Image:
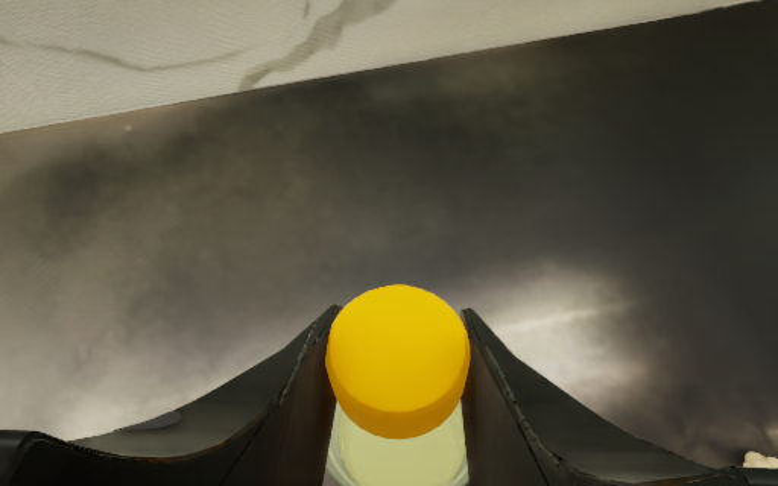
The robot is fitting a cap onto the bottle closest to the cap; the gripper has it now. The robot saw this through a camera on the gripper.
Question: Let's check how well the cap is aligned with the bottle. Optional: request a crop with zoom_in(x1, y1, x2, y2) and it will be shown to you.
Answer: zoom_in(270, 136, 620, 486)
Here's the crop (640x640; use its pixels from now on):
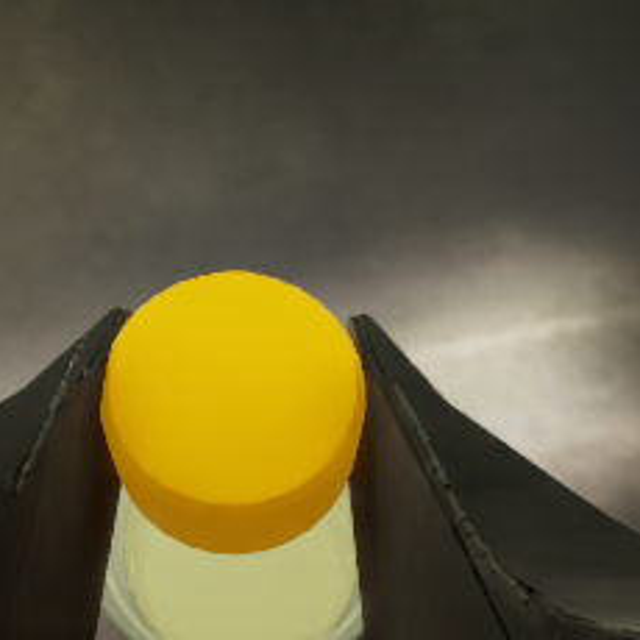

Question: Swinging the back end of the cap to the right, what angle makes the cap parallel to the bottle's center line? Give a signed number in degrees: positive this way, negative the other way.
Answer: +1

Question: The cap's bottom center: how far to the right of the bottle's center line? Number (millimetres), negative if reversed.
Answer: -0.5

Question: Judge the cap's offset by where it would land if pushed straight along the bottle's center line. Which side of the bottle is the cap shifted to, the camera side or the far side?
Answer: The camera side, 16.6 mm.

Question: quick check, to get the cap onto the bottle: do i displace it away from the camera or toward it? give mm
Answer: away from the camera, 16.6 mm

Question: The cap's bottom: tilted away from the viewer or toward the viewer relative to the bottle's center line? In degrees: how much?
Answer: toward, 6 degrees

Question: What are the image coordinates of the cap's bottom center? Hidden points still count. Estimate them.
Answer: (234, 430)

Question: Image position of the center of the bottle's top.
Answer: (235, 348)

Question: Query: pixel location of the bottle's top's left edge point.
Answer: (148, 350)

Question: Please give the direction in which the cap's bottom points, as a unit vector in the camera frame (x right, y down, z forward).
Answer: [0.03, 0.58, 0.82]

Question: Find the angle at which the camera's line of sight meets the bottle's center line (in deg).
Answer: 20 degrees

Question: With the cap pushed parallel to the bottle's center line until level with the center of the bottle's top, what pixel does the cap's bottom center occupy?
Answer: (234, 456)

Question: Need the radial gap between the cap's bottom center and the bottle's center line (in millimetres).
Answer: 16.6 mm
